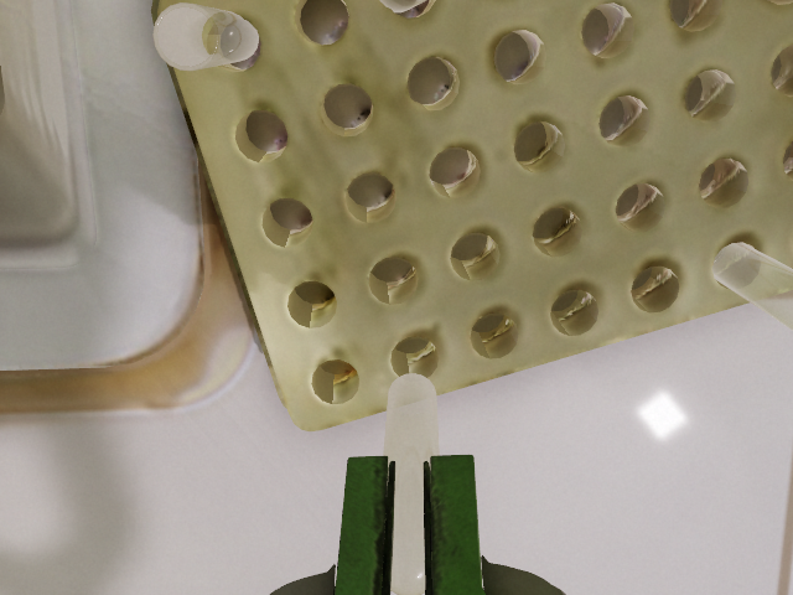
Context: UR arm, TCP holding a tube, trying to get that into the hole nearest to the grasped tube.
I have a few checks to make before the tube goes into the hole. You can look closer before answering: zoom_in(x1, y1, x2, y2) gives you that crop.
zoom_in(270, 260, 500, 490)
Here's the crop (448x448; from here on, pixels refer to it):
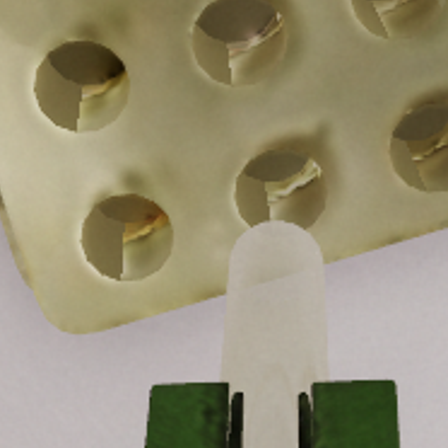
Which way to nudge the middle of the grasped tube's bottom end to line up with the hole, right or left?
right
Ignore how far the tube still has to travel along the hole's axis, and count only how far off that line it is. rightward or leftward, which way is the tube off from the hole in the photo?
leftward
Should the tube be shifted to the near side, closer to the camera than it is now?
Yes
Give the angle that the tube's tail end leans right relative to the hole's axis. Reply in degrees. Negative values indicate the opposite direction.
-4
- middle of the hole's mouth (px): [281, 193]
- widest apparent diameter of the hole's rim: 93 px
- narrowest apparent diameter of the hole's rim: 88 px
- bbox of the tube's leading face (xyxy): [229, 219, 322, 306]
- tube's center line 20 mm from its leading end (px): [274, 337]
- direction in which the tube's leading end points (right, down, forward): [0.02, -0.30, 0.95]
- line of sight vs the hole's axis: 21°
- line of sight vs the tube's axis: 24°
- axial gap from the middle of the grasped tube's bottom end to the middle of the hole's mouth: 19.6 mm
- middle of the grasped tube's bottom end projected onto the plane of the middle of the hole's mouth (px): [266, 205]
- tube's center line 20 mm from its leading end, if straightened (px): [287, 334]
